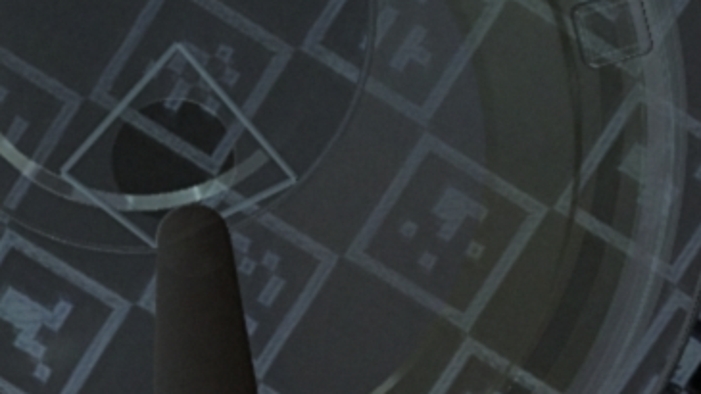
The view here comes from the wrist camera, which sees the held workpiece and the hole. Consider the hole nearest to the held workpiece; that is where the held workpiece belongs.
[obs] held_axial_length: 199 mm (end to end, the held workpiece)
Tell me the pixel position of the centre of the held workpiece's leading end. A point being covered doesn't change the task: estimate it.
(193, 240)

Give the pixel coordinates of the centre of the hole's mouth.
(185, 150)

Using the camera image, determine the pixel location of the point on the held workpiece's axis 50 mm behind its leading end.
(201, 339)

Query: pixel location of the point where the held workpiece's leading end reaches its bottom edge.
(193, 278)

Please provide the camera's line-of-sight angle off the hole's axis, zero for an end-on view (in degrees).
10°

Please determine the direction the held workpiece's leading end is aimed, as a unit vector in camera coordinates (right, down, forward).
[0.02, -0.19, 0.98]

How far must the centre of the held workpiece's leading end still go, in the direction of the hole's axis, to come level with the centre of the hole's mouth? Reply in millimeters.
Unclear when looking along the axis: roughly 11 to 38 mm. A look from the side would settle it.

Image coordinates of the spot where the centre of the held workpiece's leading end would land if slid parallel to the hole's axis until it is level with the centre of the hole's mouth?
(186, 171)

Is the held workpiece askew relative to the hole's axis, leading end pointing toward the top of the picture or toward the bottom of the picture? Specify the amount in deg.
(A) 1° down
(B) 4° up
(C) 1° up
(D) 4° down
D

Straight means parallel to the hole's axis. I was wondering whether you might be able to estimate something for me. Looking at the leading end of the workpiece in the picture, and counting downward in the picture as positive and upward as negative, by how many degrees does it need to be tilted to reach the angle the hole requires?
-4°

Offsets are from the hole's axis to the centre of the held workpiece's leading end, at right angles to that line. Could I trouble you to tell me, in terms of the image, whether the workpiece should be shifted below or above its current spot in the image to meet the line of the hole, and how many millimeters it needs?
Above, 2.0 mm

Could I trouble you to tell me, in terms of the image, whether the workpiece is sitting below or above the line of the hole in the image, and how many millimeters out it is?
Below, 2.0 mm

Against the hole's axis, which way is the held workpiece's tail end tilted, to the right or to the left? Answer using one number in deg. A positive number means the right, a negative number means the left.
-1

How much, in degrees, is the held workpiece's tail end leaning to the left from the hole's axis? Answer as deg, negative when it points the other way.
1
